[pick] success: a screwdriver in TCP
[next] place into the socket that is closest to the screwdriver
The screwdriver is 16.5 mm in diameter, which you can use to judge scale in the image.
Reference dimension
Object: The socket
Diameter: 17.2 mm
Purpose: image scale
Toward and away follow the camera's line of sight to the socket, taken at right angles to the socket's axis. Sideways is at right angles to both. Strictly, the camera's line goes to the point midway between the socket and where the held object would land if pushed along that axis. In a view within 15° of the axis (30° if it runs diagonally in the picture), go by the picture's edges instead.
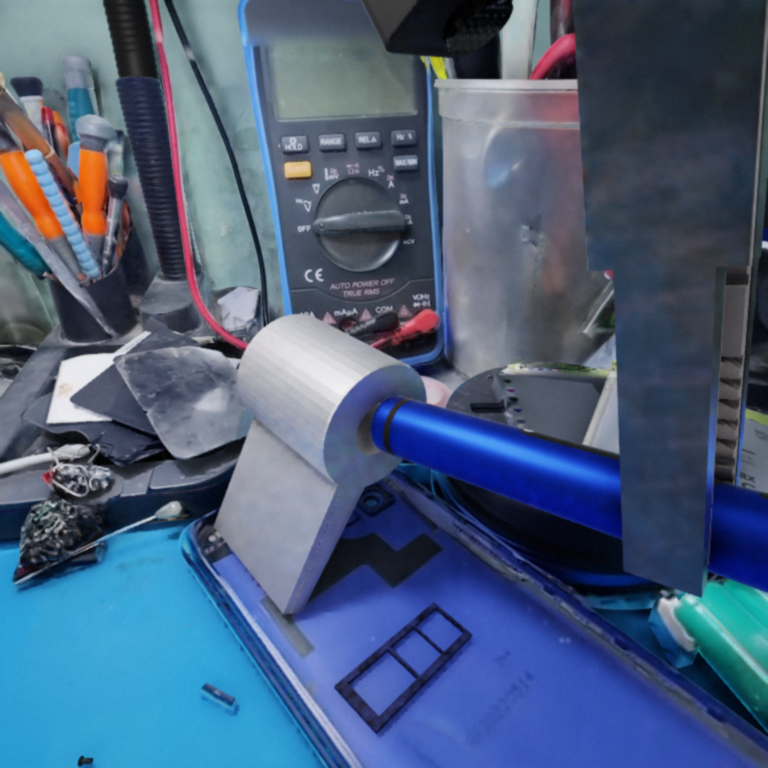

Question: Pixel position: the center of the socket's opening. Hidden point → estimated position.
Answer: [379, 428]
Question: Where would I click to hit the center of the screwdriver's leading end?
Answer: [386, 422]
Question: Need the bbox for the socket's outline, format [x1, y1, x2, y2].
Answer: [355, 401, 400, 455]
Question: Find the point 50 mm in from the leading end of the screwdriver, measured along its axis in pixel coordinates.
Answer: [556, 475]
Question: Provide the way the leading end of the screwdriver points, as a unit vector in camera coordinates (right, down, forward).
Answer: [-0.74, -0.19, 0.64]
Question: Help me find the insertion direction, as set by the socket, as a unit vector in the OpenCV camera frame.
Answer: [-0.66, -0.38, 0.64]
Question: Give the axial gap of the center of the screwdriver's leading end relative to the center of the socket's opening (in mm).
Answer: 2 mm
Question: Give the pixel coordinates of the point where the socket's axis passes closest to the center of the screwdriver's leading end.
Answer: [384, 431]
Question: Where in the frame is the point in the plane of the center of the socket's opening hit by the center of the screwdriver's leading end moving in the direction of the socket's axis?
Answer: [381, 419]
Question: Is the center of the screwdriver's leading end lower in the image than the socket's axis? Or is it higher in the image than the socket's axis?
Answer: Higher
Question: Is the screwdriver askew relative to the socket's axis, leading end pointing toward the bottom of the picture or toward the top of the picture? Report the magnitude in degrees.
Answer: Down, 12 deg
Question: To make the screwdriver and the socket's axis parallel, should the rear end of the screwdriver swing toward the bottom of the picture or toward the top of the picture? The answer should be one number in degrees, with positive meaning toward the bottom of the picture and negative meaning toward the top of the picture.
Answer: +12
